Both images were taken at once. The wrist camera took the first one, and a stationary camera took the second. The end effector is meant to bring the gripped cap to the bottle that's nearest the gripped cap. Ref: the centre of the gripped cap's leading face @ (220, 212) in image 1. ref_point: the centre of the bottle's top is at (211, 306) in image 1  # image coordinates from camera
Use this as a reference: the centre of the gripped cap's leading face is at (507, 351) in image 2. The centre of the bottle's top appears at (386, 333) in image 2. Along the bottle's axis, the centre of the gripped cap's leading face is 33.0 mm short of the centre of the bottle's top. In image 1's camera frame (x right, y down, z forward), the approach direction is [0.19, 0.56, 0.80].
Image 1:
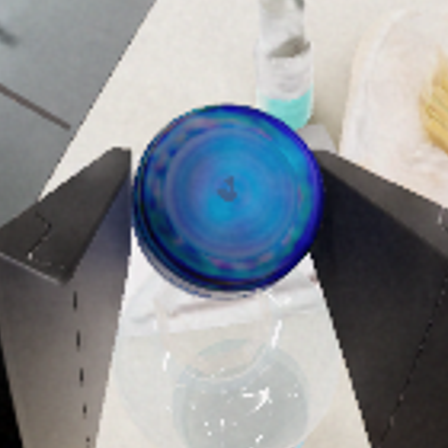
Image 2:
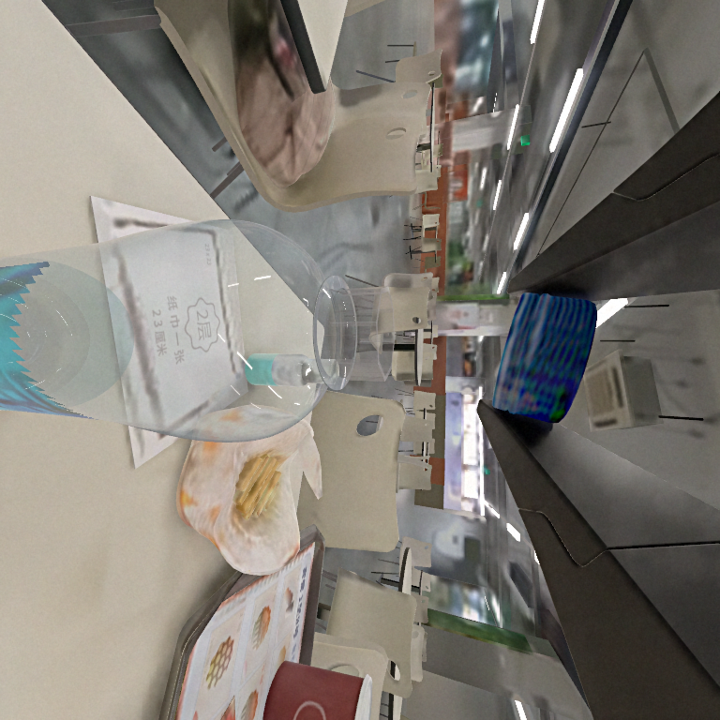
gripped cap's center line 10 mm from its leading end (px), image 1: (227, 199)
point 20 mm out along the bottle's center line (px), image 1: (201, 275)
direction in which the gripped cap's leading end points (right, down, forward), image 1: [-0.01, 0.34, 0.94]
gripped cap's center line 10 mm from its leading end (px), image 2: (550, 359)
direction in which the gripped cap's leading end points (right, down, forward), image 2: [-0.83, -0.24, 0.50]
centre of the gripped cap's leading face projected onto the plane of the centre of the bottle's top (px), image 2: (390, 350)
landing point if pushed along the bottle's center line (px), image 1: (232, 276)

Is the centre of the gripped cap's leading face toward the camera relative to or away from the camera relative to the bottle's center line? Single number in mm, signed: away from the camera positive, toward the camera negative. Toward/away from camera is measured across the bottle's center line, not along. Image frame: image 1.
6

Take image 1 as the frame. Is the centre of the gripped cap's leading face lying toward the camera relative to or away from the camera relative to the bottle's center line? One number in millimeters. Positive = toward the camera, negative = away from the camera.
-6

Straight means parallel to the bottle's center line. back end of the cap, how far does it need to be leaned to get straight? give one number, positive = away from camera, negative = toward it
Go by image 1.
+17°

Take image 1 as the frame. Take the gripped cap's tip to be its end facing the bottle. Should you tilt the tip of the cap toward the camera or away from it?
toward

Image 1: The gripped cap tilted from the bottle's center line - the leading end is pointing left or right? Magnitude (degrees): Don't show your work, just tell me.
left, 8 degrees

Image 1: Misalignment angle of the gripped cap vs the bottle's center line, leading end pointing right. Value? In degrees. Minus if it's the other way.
-8

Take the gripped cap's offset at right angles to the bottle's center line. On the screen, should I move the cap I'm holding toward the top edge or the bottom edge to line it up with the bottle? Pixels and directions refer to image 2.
top

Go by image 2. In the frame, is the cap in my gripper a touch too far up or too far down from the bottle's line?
down
